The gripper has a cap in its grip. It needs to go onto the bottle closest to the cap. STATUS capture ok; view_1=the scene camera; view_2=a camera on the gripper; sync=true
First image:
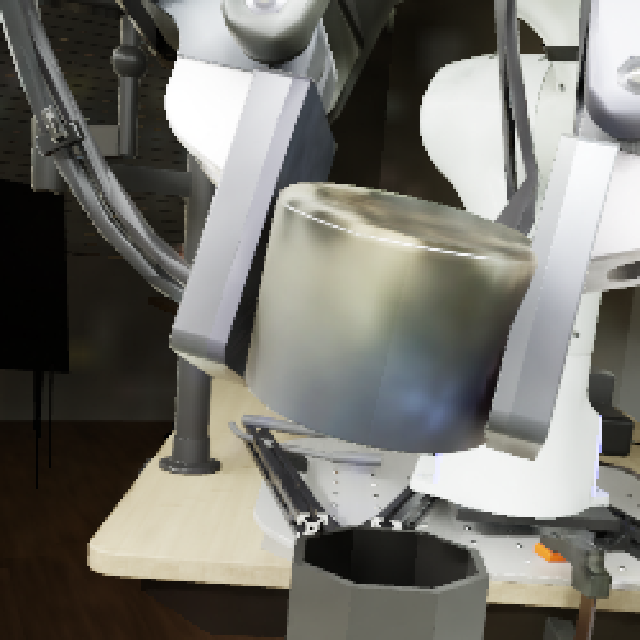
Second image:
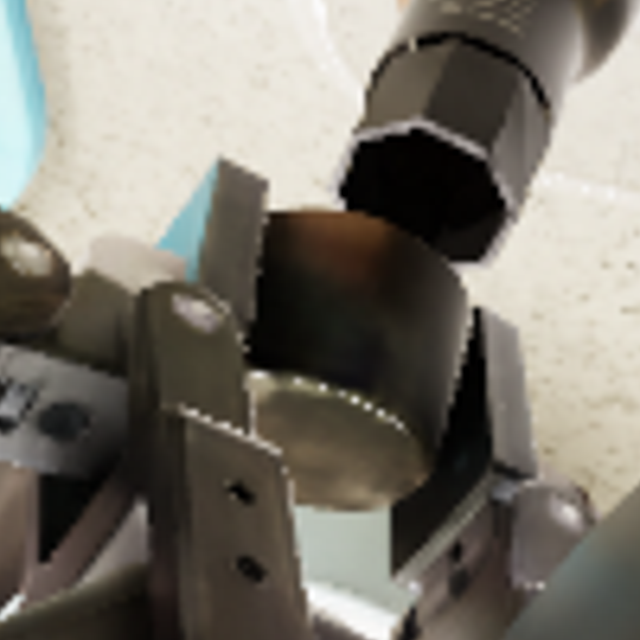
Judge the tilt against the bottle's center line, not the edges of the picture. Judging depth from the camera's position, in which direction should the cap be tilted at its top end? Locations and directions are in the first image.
Away from the camera's position

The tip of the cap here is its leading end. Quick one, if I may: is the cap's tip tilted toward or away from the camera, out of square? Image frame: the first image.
Away

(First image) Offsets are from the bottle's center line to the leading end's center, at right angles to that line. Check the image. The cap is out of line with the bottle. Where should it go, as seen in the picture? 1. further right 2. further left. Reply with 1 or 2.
1

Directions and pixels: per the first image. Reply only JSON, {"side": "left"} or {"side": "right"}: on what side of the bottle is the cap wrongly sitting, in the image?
{"side": "left"}

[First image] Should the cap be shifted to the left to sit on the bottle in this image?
No

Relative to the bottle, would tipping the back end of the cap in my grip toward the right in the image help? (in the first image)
No

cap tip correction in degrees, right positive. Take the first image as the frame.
6.6

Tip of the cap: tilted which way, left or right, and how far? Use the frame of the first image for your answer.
6.6° to the left
